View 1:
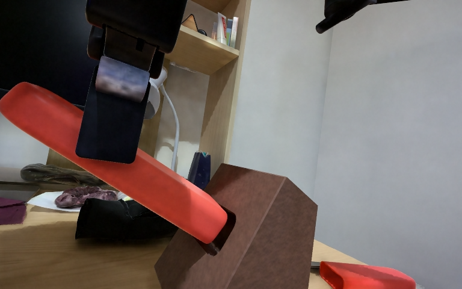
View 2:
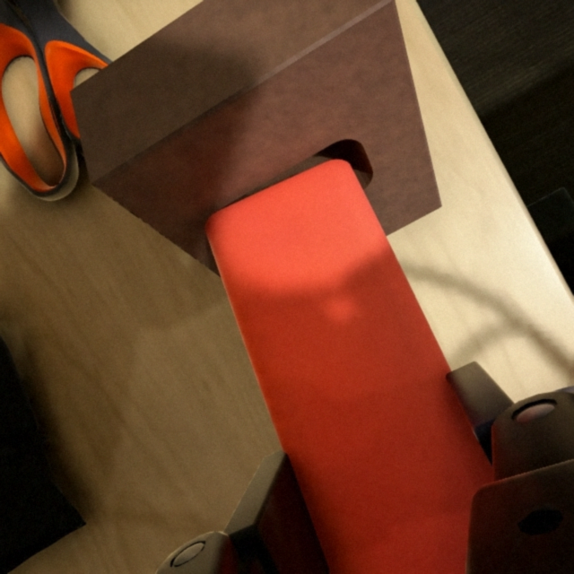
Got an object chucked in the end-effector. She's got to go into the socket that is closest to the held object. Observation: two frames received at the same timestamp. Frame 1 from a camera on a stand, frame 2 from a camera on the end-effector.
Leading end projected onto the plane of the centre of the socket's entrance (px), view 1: [209, 217]
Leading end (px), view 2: [281, 206]
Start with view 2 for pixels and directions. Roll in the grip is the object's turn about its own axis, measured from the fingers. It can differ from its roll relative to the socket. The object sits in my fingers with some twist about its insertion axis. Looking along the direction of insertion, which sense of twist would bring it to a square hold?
Counterclockwise
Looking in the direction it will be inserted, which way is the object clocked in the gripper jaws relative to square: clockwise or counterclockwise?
Clockwise
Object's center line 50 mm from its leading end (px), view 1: [141, 173]
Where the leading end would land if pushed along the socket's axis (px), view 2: [279, 202]
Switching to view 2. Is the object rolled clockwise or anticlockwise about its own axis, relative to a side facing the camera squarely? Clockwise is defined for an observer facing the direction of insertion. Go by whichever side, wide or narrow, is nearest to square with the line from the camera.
Anticlockwise
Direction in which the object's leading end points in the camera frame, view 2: [-0.32, -0.83, 0.46]
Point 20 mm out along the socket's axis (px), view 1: [184, 207]
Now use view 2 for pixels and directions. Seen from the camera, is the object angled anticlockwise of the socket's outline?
No
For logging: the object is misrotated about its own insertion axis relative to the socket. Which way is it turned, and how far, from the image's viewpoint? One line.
clockwise 8 degrees
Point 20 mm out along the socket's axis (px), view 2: [317, 259]
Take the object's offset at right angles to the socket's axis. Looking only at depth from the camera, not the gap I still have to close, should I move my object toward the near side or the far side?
Toward the far side.
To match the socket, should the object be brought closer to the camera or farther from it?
Farther
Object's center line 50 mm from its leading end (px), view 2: [350, 371]
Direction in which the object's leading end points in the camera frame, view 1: [0.69, 0.60, 0.40]
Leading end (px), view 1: [208, 216]
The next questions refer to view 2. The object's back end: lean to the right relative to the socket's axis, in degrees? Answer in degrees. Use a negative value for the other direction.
-1
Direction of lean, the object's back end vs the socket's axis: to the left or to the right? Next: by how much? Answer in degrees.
Left, 1 deg
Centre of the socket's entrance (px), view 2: [291, 201]
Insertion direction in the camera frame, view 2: [-0.34, -0.82, 0.45]
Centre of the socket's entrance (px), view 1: [209, 222]
